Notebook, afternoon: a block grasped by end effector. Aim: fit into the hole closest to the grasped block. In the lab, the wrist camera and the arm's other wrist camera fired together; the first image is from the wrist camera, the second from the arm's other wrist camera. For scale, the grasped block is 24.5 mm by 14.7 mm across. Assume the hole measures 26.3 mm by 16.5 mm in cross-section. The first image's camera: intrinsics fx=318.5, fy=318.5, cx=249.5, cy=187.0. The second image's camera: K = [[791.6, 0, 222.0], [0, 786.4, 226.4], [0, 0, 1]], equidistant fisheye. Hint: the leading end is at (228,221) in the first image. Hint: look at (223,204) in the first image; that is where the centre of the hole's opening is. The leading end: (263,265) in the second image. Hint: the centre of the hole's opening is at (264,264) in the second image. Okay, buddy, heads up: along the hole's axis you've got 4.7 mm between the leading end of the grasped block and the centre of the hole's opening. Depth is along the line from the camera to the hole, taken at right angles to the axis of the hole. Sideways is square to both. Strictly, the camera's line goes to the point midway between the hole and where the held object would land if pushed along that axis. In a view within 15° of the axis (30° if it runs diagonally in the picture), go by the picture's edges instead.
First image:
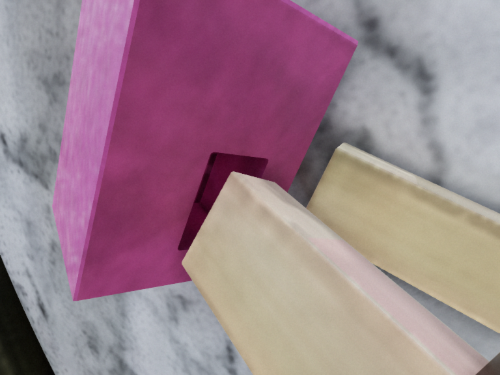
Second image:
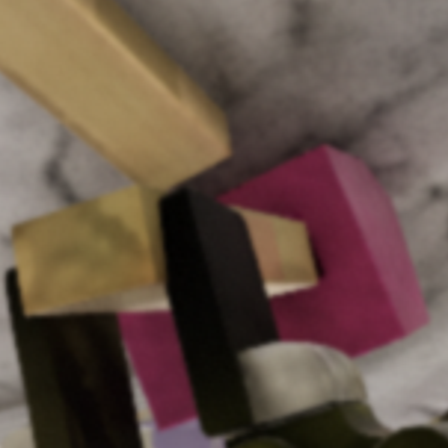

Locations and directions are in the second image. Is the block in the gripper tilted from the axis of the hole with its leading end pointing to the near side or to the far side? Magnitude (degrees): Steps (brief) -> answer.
If it were straight, the block would be seen about 21° from end-on
It's seen about 22° from end-on
Its tail end leans 22 - 21 = 1° to the far side, so its leading end points to the near side
Answer: Near side, 1°
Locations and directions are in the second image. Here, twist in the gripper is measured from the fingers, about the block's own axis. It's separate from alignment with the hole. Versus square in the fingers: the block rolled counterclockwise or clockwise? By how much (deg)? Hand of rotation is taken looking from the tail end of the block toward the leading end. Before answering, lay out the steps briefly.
Across its leading end, its midline runs from (256,235) to (269,296)
Square in the fingers, that would run from (253,236) to (273,295)
So it's rolled about 7° clockwise
Answer: Clockwise, 7°
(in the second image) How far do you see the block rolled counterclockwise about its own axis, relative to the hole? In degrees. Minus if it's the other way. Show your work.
Across its leading end, its midline runs from (256,235) to (269,296)
Matched to the hole, that would run from (252,236) to (274,294)
So it's rolled about 10° clockwise
Answer: -10
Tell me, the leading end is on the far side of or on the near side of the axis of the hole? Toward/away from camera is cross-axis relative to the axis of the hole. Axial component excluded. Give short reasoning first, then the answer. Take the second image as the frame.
The second image: leading end at (263,265), hole at (264,264)
The first image: leading end at (228,221), hole at (223,204)
Let g be the gap along the axis, d the offset away from the second image's camera, and s the offset downward in the second image
s ≈ 0.2 mm
In the second image it looks 0.2 mm out along the axis: 0.36 g + 0.93 d = 0.2
In the first image it looks 3.7 mm out along the axis: 0.74 g - 0.22 d - 0.64 s = 3.7
Solving: g = 4.7 mm, d = -1.6 mm
Answer: Near side
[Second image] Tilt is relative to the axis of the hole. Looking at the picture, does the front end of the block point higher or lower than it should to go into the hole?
lower
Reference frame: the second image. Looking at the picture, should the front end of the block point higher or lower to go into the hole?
higher
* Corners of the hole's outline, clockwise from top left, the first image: (211,151), (269,158), (232,245), (176,250)
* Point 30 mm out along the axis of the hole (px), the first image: (305,300)
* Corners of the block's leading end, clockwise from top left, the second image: (210,247), (305,221), (319,284), (222,307)
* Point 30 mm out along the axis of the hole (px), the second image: (211,268)
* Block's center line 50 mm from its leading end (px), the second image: (156,258)
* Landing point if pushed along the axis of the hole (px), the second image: (270,265)
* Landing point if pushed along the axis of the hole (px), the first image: (219,209)
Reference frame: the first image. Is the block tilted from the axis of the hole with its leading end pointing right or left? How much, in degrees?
Left, 2°
